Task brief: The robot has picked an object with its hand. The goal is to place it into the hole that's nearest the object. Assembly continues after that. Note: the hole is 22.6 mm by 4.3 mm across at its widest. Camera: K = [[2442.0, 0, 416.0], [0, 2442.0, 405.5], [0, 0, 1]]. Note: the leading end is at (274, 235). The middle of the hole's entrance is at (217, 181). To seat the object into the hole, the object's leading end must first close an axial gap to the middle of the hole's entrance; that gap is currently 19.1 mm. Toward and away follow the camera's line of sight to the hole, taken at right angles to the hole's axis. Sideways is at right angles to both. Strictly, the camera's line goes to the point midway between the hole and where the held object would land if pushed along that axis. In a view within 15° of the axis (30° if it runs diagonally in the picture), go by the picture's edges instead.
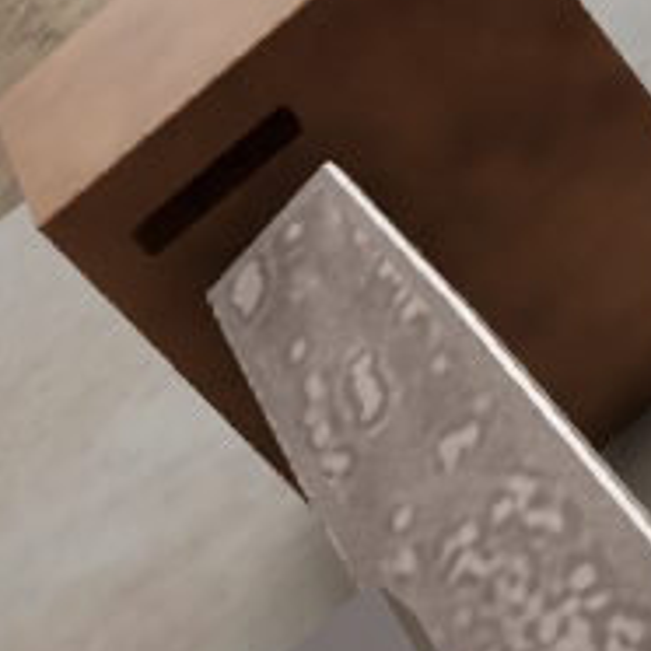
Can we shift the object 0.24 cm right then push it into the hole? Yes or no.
No. That move goes the wrong way. Swing the object's tail end 3 deg left and 13 deg toward the camera, pivoting on its leading end. Turn it 10 deg clockwise, as seen from its tail end. Move the object 0.24 cm left. Then push it straight in.
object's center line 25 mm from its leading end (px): (369, 370)
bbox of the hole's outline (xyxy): [127, 102, 307, 259]
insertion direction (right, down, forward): [-0.28, -0.45, 0.85]
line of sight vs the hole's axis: 25 deg
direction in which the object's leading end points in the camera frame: [-0.41, -0.57, 0.71]
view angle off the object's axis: 40 deg
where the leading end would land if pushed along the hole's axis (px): (235, 168)
